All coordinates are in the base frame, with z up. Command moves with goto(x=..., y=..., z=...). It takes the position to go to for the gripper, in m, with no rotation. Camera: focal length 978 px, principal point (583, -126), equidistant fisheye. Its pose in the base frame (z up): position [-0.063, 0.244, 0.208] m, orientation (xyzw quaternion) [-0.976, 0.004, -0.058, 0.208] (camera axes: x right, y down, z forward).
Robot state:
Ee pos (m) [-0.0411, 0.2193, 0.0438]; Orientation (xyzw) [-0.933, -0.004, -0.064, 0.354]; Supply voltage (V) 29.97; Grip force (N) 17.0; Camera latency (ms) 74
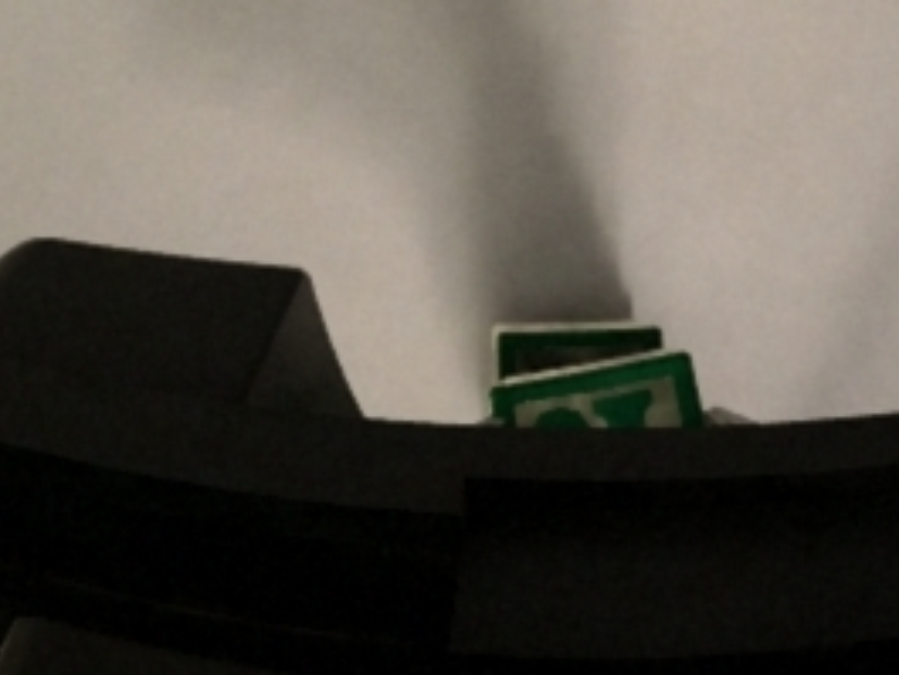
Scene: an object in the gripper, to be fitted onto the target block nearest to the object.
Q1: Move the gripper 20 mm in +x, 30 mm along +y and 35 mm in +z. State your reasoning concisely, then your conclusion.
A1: Now at [-0.0411, 0.2193, 0.0438]
Move by [0.0200, 0.0300, 0.0350]
x: -0.0411 + 0.0200 = -0.0211
y: 0.2193 + 0.0300 = 0.2493
z: 0.0438 + 0.0350 = 0.0788
Answer: goto(x=-0.0211, y=0.2493, z=0.0788)
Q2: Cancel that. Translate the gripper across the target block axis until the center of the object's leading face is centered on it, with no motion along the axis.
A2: goto(x=-0.0444, y=0.2252, z=0.0438)
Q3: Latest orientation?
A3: [-0.933, -0.004, -0.064, 0.354]
